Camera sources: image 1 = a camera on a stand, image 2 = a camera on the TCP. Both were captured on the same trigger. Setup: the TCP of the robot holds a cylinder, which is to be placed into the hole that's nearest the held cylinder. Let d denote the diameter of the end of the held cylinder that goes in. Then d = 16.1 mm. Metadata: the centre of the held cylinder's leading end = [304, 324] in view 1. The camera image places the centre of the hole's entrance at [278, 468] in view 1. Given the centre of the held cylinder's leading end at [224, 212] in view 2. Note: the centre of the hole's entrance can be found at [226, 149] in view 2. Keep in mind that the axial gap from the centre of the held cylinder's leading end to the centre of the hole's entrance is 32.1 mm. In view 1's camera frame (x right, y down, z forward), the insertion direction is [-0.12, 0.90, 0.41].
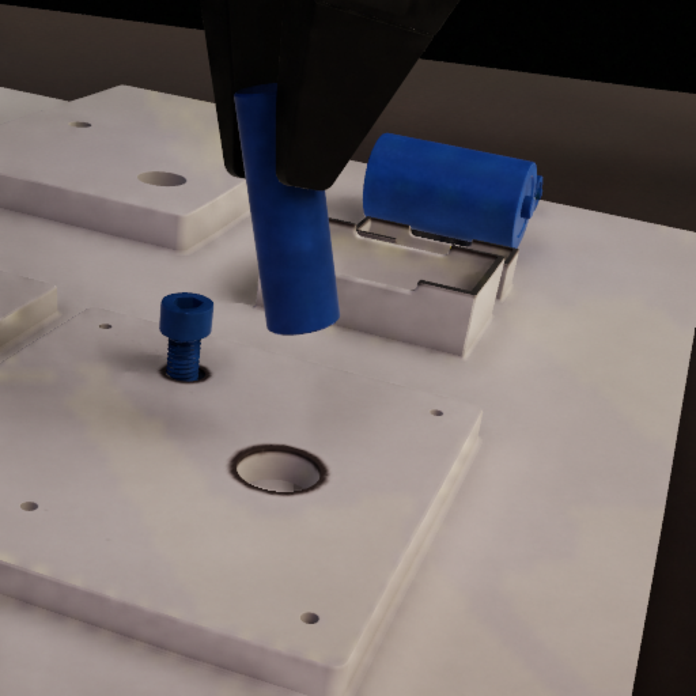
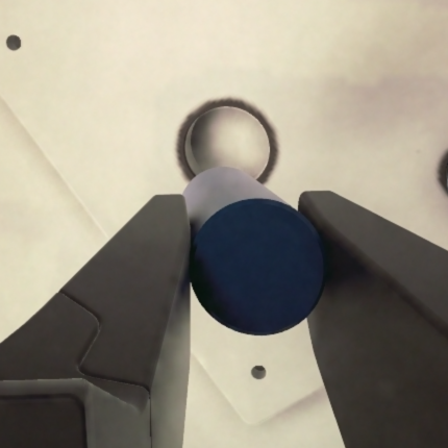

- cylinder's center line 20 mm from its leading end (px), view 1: [291, 231]
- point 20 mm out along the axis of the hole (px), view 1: [287, 386]
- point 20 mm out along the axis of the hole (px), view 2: [213, 169]
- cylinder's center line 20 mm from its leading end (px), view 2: [235, 229]
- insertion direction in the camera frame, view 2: [0.19, -0.21, 0.96]
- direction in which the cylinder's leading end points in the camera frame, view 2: [-0.02, -0.08, 1.00]
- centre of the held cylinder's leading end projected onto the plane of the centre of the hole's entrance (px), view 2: [242, 172]
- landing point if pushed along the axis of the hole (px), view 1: [289, 457]
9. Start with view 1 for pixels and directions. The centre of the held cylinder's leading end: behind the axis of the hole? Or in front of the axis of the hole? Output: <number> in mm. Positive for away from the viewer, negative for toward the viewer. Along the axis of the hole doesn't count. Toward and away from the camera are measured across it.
5.6
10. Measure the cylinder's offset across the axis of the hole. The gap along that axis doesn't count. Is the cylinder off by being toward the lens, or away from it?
Away from the lens, 5.6 mm.
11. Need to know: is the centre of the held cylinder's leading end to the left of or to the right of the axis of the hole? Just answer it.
right
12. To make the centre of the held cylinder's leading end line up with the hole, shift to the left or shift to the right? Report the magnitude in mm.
1.9 mm left
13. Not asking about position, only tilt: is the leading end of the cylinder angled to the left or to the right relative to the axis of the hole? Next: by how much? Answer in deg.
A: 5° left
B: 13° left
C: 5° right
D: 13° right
D
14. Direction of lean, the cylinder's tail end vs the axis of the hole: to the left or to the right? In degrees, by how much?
13° left
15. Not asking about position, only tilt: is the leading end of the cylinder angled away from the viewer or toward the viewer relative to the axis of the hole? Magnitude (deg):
5° toward
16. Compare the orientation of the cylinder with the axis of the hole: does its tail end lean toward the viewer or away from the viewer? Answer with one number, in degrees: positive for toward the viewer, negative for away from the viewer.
-5
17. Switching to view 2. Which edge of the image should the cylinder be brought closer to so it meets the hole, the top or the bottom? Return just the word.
top
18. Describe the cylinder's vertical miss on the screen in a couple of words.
Too far down
